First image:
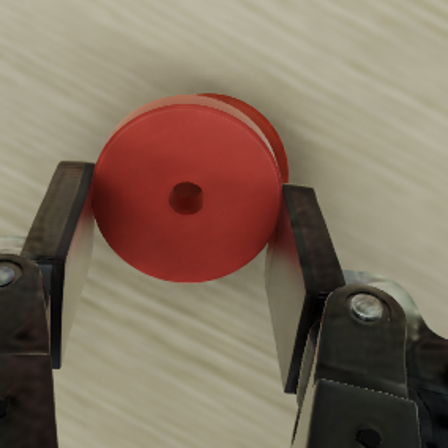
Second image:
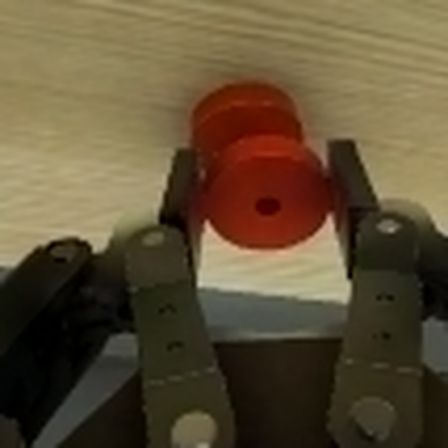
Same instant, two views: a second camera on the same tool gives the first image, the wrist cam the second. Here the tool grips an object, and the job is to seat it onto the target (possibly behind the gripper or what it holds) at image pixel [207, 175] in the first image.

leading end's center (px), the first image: [187, 182]
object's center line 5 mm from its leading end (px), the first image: [187, 190]
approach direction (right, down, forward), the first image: [0.04, -0.12, 0.99]
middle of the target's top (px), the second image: [247, 145]
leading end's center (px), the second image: [265, 184]
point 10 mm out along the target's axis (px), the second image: [251, 170]
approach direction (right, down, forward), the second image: [-0.07, -0.69, 0.72]
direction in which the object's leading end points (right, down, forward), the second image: [0.00, -0.54, 0.84]
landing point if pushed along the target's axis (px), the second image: [259, 144]
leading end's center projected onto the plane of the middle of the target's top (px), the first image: [191, 173]
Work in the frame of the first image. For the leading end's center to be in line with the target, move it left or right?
right
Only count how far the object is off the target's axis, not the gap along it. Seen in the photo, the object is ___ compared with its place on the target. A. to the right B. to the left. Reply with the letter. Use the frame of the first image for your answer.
B
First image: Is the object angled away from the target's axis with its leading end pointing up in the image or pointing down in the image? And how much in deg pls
12° up
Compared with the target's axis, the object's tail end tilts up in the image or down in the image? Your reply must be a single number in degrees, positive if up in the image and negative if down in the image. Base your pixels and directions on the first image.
-12
